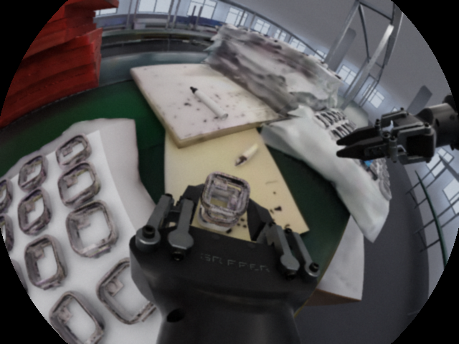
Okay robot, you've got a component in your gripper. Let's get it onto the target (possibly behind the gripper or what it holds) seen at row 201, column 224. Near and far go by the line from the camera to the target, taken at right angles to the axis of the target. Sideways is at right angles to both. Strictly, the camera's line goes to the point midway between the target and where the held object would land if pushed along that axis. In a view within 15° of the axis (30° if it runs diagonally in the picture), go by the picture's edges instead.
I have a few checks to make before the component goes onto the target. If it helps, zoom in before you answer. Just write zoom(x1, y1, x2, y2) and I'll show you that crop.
zoom(170, 150, 270, 250)
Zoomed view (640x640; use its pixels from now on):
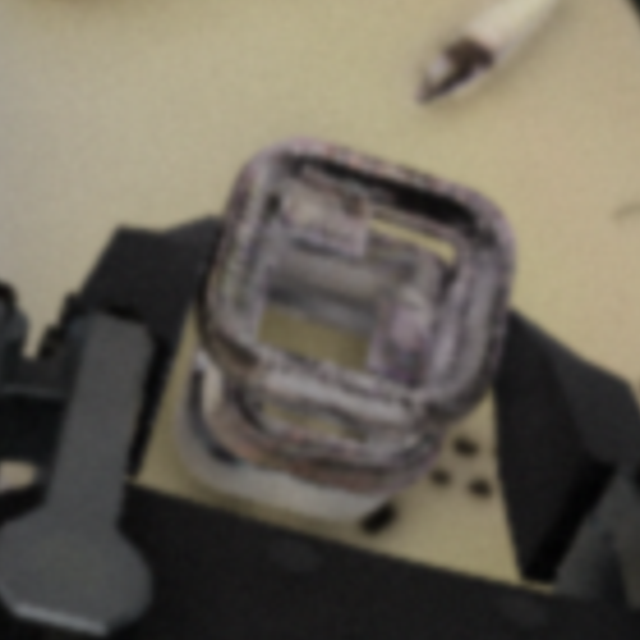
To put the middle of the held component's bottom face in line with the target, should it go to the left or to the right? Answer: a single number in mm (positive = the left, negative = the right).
-2.7
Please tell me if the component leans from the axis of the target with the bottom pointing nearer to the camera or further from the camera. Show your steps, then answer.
Bottom at [353, 295]
10 mm back along its center line: [367, 274]
If it were straight, that would be at [370, 264]
The difference has a component of 9.4 px nearer to the camera
At about 5.0 px/mm, that's 9.4 / 5.0 = 1.9 mm
Its tail end leans asin(1.9 / 10) = 11° that way, so its bottom points further from the camera
So: Further
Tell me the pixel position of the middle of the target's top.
[350, 332]
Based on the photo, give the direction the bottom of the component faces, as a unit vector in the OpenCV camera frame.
[-0.25, 0.47, 0.85]
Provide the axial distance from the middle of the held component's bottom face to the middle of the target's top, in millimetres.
9.4
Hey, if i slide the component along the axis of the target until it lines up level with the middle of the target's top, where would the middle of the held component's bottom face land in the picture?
[338, 321]
